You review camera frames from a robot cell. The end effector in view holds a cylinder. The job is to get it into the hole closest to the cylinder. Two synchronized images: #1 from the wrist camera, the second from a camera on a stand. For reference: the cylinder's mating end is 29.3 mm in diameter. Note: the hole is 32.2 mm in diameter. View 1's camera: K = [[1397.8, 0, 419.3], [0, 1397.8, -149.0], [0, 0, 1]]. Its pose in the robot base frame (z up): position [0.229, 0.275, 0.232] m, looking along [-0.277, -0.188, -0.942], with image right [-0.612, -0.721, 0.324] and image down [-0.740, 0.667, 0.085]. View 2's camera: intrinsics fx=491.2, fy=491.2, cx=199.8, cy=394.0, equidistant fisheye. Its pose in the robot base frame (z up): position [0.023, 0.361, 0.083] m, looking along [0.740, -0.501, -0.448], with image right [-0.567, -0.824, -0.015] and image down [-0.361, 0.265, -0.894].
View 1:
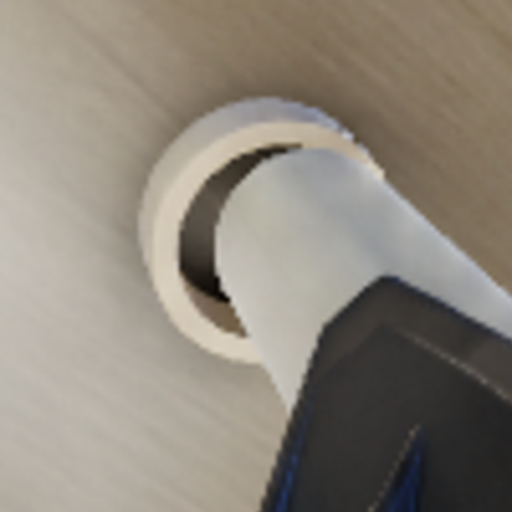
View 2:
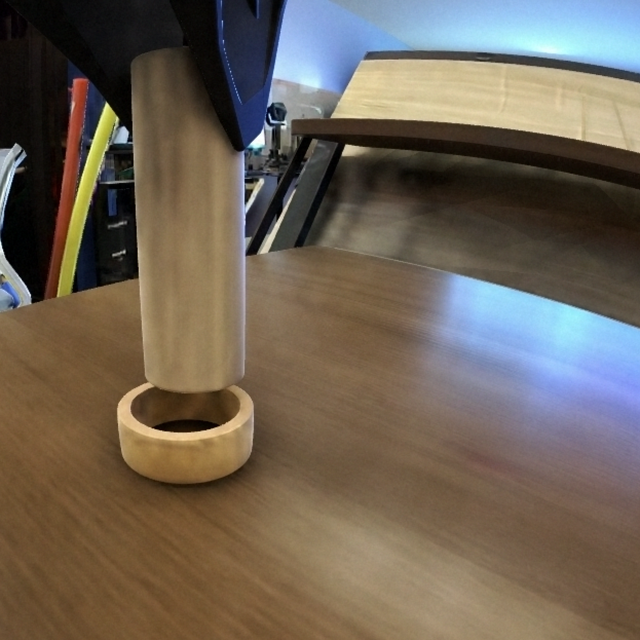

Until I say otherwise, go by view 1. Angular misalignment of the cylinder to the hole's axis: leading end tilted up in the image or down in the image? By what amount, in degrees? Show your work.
Leading end at [306, 238]
20 mm back along its center line: [338, 281]
If it were straight, that would be at [340, 286]
The difference has a component of 5.8 px up in the image
At about 6.71 px/mm, that's 5.8 / 6.71 = 0.9 mm
Its rear end leans asin(0.9 / 20) = 3° that way, so its leading end points down in the image
Answer: down, 3 deg
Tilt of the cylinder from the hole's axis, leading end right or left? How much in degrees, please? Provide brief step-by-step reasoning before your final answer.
Leading end at [306, 238]
20 mm back along its center line: [338, 281]
If it were straight, that would be at [340, 286]
The difference has a component of 1.9 px left
At about 6.74 px/mm, that's 1.9 / 6.74 = 0.3 mm
Its rear end leans asin(0.3 / 20) = 1° that way, so its leading end points right
Answer: right, 1 deg
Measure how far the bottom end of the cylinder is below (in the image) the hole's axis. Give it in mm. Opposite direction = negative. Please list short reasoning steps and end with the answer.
Leading end at [306, 238], hole at [277, 242]
Gap along the axis ≈ 8.4 mm
Pushed straight in, it lands at [293, 221]
Its miss has a component of 19.4 px up in the image
Scale that way ≈ 5.95 px/mm
Offset = 19.4 / 5.95 = 3.3 mm
Answer: -3.3
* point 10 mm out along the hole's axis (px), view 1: [291, 264]
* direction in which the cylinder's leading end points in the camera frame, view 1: [-0.31, -0.04, 0.95]
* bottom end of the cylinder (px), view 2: [194, 374]
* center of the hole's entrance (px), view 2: [185, 403]
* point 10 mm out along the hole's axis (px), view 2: [184, 373]
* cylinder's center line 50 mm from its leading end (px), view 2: [189, 201]
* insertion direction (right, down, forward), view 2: [0.02, 0.89, 0.45]
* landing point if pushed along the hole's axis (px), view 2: [195, 399]
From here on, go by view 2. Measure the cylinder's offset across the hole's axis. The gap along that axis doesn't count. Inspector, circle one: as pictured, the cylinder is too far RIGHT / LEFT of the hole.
Right
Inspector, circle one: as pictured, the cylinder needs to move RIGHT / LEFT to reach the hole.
Left
